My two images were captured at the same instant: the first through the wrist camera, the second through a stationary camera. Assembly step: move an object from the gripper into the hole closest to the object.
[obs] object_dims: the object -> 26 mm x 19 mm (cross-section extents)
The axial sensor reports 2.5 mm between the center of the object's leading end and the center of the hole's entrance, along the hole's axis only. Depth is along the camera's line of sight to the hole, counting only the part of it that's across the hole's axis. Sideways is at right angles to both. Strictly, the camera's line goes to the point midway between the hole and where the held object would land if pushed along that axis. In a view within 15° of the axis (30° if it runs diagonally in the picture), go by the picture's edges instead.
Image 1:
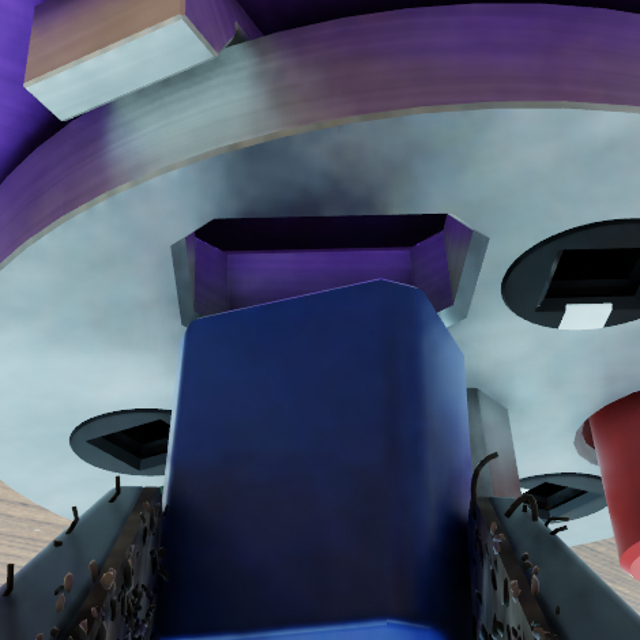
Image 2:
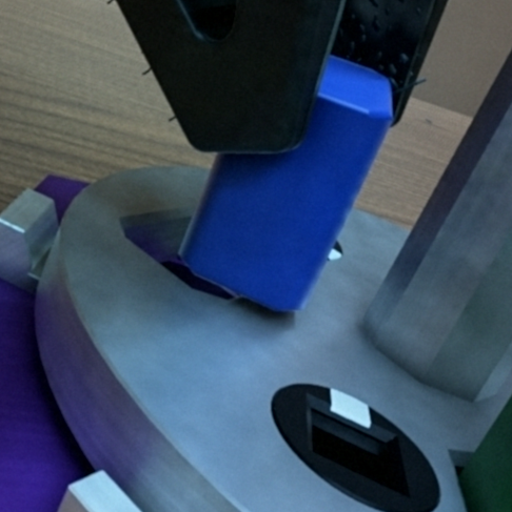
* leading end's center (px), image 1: (322, 339)
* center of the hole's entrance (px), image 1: (327, 284)
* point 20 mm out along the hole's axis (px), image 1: (340, 475)
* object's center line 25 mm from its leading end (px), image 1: (317, 583)
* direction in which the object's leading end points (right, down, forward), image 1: [0.04, -0.82, 0.58]
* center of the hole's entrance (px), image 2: (209, 247)
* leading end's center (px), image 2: (247, 258)
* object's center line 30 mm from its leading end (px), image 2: (321, 84)
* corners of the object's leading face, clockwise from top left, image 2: (205, 204), (313, 249), (299, 325), (171, 267)
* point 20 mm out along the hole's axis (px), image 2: (259, 139)
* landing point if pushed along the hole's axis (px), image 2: (240, 271)
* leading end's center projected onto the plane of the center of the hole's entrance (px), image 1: (320, 318)
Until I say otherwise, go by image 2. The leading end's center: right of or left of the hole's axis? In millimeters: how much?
right, 6 mm
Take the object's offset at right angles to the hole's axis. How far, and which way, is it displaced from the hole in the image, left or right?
6 mm right
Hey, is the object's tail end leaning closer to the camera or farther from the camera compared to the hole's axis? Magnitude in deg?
closer, 3°
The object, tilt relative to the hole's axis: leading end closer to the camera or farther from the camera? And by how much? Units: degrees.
farther, 3°
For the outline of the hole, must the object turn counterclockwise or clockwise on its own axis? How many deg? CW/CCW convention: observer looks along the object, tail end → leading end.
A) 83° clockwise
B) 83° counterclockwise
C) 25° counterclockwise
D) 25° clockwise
D
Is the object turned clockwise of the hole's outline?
No.
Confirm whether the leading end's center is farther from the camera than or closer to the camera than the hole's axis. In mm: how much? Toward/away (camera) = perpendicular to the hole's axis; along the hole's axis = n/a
closer, 3 mm
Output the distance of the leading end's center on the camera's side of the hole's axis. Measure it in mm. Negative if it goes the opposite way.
3
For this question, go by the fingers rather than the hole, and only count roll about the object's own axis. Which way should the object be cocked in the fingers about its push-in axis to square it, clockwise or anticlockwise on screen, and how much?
clockwise, 24°
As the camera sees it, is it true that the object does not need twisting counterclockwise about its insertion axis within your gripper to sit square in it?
Yes
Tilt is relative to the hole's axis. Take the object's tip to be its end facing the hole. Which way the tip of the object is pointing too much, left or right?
It points too much to the right.
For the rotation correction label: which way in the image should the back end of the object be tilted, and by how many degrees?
Right, 2°
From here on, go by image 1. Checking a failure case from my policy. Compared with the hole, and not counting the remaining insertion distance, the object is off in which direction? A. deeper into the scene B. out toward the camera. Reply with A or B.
A
